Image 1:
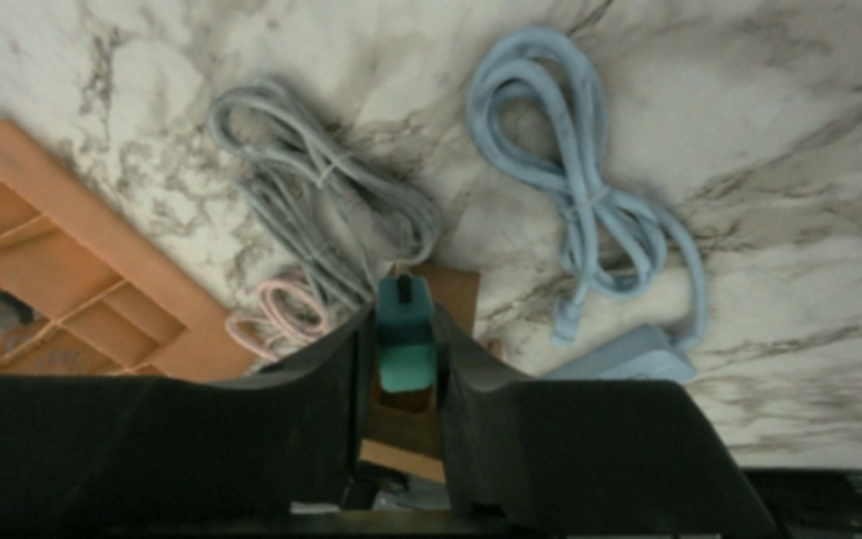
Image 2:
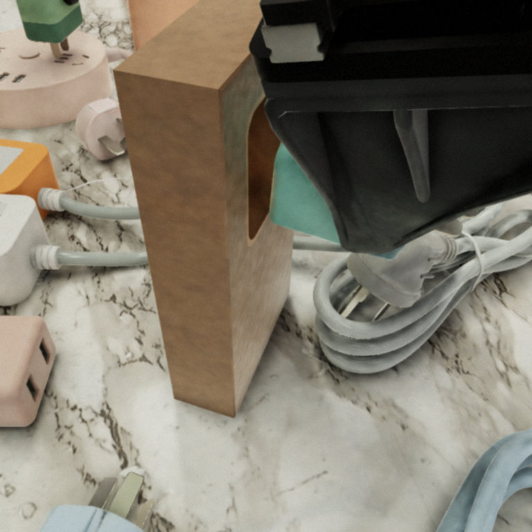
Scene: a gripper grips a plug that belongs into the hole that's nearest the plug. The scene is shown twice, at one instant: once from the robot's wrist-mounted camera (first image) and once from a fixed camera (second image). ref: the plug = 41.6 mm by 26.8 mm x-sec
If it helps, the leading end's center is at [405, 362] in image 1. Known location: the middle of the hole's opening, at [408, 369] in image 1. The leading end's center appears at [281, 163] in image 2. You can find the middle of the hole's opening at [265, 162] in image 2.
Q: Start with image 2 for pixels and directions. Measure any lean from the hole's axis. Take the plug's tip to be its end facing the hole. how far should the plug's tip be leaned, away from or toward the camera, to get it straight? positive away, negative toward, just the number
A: +7°
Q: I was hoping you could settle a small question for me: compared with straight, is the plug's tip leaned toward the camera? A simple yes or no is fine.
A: Yes
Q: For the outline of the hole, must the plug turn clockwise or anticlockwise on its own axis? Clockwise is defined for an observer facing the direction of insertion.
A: clockwise
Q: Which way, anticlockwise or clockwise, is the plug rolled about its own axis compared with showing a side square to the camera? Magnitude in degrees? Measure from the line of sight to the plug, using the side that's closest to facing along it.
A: clockwise, 33°
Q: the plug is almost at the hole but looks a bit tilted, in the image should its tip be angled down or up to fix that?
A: its tip should be angled down.
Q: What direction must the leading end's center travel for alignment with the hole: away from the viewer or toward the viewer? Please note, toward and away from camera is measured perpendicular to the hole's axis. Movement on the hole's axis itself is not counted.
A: toward
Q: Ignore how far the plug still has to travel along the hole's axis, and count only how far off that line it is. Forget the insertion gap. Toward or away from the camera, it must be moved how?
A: Toward the camera
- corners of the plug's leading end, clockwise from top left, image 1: [382, 339], [422, 336], [432, 389], [382, 395]
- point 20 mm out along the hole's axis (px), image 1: [408, 347]
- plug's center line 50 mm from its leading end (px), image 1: [403, 287]
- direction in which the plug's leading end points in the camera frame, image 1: [-0.03, 0.88, 0.48]
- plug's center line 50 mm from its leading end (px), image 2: [432, 210]
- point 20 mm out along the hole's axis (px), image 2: [326, 175]
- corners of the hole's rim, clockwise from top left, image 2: [284, 70], [279, 193], [248, 248], [247, 120]
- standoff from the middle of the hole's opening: 4.4 mm
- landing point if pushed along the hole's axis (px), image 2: [268, 160]
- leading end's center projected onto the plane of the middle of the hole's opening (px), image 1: [405, 366]
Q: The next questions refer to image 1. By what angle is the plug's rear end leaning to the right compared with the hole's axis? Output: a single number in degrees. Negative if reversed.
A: 0
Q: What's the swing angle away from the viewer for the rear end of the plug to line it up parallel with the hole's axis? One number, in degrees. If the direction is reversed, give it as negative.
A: -9
